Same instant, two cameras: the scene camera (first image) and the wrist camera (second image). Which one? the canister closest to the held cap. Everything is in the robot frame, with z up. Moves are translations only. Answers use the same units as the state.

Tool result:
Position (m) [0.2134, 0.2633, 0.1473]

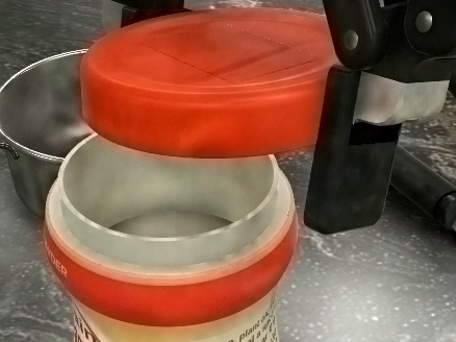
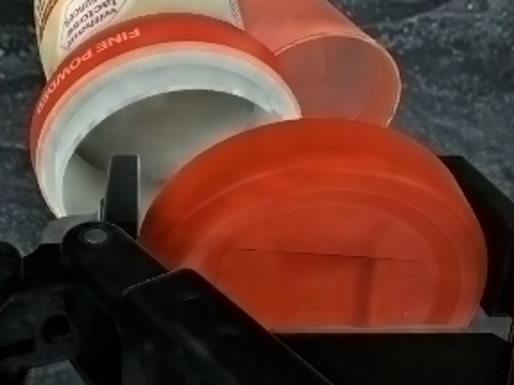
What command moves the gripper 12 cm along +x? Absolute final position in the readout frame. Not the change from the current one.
[0.3334, 0.2633, 0.1473]
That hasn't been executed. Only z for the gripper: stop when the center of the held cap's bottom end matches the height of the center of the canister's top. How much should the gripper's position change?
[0.0000, 0.0000, -0.0306]
